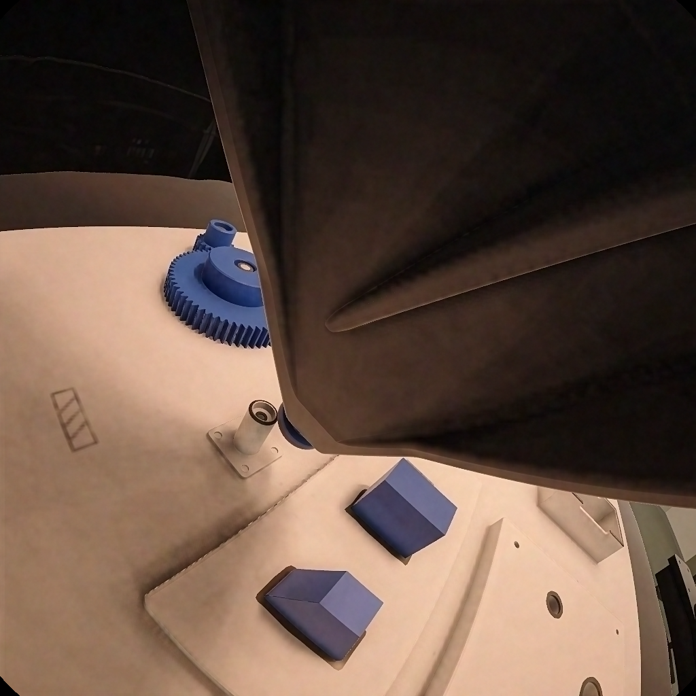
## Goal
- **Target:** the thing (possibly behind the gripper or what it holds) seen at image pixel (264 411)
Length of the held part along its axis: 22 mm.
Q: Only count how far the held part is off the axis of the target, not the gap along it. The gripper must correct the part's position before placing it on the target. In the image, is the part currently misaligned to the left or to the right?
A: To the right

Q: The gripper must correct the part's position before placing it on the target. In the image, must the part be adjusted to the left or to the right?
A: To the left

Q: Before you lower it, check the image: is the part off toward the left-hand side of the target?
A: No

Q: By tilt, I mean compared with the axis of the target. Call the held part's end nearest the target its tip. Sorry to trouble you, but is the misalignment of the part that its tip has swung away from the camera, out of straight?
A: Yes

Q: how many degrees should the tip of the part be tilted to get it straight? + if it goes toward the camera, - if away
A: +18°

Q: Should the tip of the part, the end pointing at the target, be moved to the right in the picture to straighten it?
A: Yes

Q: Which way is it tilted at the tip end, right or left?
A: left

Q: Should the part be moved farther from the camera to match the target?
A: Yes
